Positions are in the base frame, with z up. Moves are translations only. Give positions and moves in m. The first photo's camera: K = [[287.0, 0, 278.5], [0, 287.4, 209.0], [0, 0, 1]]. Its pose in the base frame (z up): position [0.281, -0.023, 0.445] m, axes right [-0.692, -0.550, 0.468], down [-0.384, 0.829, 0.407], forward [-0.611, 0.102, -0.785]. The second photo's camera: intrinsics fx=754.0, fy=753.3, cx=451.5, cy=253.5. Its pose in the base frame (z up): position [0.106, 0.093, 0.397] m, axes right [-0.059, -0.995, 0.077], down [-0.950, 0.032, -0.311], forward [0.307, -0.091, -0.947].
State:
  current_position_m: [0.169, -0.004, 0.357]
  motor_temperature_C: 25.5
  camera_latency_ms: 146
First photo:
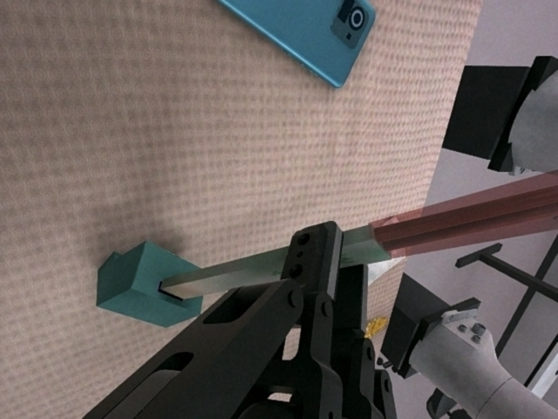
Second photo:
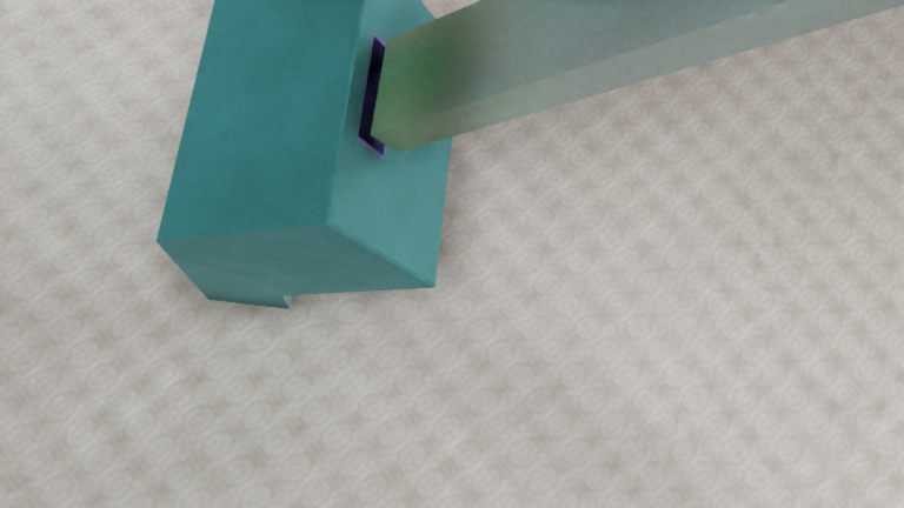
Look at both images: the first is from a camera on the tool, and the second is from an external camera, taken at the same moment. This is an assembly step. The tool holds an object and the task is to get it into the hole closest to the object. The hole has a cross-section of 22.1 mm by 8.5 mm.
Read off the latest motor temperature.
25.5 C
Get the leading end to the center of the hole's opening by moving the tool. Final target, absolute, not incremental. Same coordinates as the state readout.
[0.169, -0.001, 0.356]
